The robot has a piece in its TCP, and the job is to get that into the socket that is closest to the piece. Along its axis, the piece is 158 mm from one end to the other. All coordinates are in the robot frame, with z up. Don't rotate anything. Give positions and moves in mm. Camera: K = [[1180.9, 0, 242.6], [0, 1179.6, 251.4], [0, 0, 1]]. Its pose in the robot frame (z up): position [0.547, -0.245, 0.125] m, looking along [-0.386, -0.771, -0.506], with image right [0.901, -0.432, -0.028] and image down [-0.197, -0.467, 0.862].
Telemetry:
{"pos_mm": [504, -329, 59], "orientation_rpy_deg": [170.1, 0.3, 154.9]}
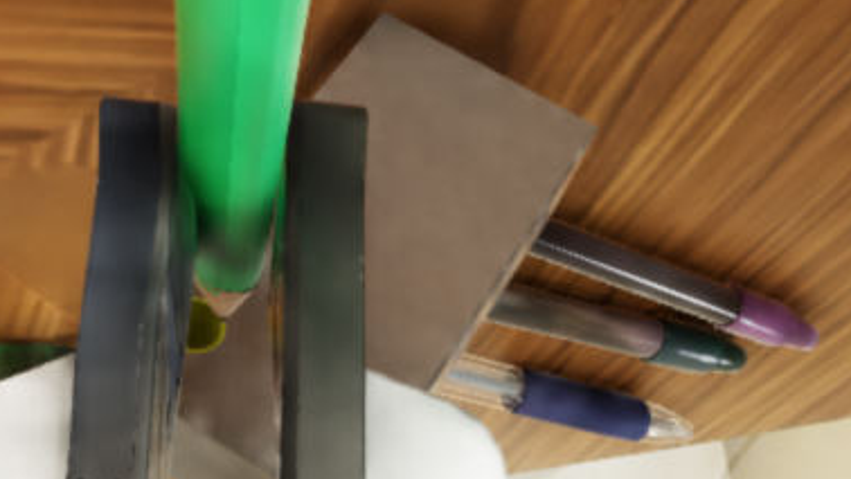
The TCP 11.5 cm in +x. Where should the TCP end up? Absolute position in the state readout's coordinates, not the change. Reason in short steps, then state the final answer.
Now at [504, -329, 59]
Move by [115, 0, 0]
x: 504 + 115 = 619
y: -329 + 0 = -329
z: 59 + 0 = 59
Answer: [619, -329, 59]

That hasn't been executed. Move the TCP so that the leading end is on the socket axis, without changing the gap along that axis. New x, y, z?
[501, -327, 59]
